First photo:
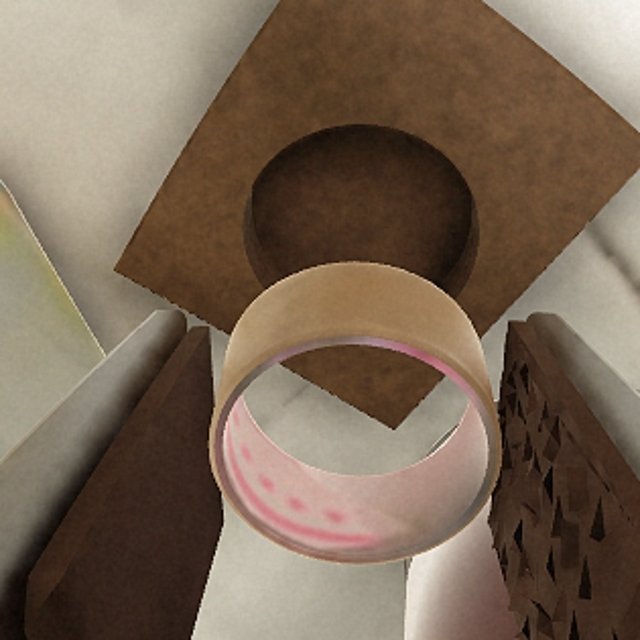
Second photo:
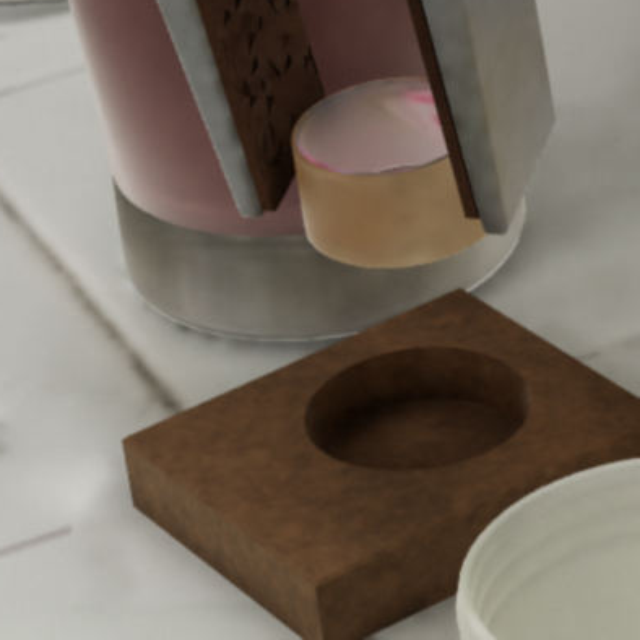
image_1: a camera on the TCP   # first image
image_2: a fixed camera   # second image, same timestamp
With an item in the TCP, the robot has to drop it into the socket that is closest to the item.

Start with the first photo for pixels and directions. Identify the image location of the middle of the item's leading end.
(354, 383)

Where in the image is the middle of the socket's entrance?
(360, 239)

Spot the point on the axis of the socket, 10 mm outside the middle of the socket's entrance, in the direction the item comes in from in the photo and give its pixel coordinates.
(359, 267)

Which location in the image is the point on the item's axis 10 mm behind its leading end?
(353, 430)

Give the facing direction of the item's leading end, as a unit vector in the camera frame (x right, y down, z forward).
[0.00, -0.60, 0.80]

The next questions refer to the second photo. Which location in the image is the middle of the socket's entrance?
(419, 407)

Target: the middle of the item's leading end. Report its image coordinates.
(406, 213)

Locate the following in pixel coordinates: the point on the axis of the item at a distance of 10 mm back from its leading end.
(396, 159)

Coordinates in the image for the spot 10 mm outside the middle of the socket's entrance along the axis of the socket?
(412, 354)

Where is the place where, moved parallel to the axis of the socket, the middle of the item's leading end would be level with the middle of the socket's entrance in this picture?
(429, 393)

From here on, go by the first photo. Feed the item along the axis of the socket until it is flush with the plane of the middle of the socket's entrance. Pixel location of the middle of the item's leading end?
(358, 264)

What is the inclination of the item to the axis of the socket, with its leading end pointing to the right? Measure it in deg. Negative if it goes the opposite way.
-1

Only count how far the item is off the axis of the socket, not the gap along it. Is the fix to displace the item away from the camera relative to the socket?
No

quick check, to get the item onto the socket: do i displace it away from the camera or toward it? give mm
toward the camera, 4.3 mm

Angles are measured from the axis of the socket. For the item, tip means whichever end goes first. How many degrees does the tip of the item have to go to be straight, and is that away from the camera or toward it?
4°, toward the camera

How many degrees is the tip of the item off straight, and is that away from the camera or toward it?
4°, away from the camera
